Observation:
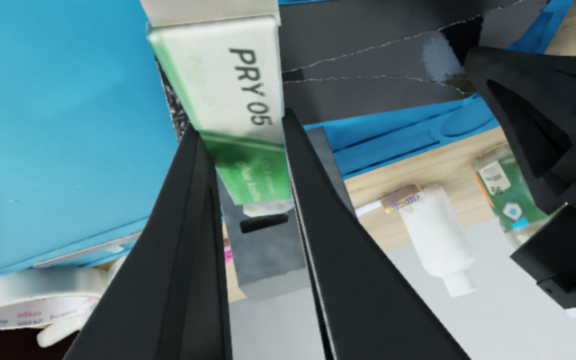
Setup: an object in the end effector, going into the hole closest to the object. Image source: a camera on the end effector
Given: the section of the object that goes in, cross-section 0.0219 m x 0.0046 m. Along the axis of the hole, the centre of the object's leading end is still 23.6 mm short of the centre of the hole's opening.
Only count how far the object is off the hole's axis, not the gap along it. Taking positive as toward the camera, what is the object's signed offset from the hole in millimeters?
+6 mm
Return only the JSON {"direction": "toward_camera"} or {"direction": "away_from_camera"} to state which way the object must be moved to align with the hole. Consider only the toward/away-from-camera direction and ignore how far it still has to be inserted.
{"direction": "away_from_camera"}
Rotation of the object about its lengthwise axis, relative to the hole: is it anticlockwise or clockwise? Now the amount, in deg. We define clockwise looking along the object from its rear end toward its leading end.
7° clockwise
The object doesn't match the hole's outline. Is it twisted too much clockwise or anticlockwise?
clockwise
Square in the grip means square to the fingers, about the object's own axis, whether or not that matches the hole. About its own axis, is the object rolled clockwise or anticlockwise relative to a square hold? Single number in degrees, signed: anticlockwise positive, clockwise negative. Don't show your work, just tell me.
0
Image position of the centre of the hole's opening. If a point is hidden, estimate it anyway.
[264, 221]
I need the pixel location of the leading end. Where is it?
[268, 214]
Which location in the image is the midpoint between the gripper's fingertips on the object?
[243, 126]
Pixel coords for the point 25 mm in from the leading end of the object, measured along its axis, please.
[262, 190]
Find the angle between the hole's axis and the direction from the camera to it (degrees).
20
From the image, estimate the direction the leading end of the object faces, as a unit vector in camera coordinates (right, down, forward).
[0.04, 0.43, 0.90]
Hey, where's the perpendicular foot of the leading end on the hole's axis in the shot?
[259, 202]
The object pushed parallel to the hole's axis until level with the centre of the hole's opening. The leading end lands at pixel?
[273, 232]
